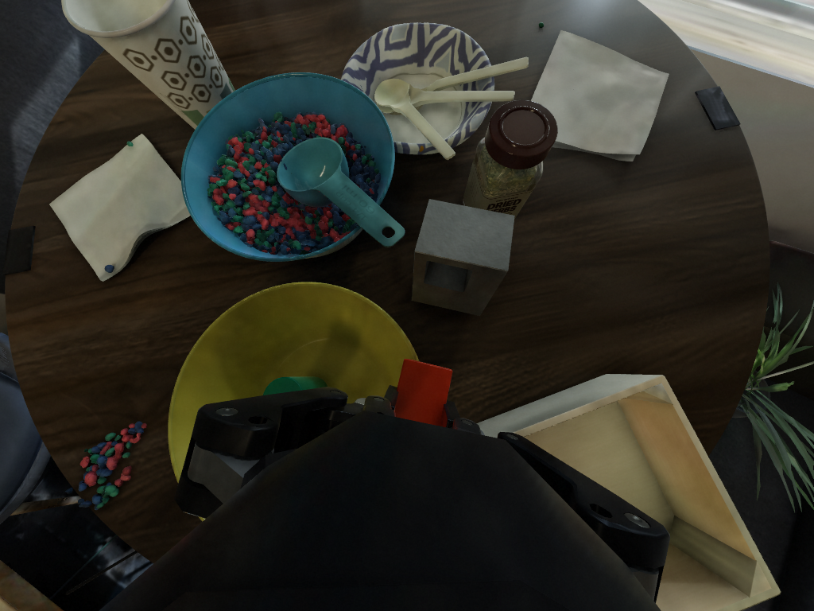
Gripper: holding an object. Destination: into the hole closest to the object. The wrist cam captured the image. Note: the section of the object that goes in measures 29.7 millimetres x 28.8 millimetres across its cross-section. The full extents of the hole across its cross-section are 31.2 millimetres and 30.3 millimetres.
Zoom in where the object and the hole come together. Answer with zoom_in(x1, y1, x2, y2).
zoom_in(270, 220, 550, 500)
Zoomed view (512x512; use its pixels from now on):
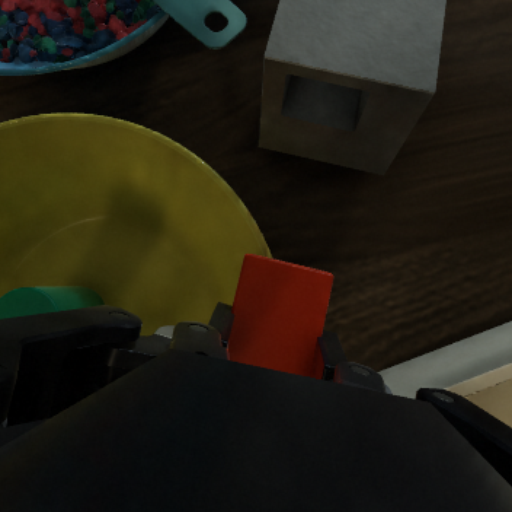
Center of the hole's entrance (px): [322, 104]
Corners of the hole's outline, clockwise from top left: [286, 73], [371, 91], [354, 132], [280, 115]
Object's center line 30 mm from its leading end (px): [267, 353]
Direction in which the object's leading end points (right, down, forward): [0.23, -0.96, 0.17]
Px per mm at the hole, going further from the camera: 1.4
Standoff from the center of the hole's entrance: 60.6 mm
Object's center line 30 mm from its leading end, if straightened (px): [267, 354]
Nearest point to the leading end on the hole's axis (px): [288, 259]
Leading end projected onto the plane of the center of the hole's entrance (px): [320, 110]
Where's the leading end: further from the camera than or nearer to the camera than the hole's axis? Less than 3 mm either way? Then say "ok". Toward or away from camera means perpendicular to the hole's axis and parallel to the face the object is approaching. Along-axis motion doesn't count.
Further
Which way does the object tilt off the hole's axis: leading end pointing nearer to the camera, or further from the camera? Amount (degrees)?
Nearer, 14.4°
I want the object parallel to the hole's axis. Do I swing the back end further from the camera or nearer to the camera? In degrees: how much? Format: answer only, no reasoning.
Nearer, 14.4°
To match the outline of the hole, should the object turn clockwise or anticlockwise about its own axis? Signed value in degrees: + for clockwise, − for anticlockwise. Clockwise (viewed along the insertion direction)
-1.1
